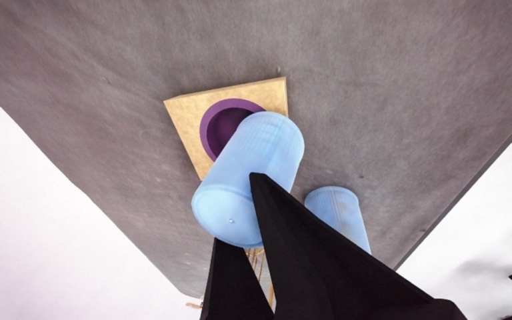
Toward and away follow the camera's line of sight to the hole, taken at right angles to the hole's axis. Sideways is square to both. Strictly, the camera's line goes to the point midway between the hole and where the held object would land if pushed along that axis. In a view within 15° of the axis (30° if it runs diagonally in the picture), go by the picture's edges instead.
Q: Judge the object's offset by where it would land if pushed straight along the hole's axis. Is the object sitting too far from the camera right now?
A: No
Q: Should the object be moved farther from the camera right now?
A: Yes
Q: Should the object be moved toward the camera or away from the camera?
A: away from the camera
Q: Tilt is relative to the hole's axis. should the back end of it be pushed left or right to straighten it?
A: right
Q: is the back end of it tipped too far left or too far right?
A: left
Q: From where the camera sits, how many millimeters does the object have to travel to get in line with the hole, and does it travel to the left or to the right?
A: 33.3 mm, to the left
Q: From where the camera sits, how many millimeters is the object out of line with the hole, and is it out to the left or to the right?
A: 33.3 mm, to the right
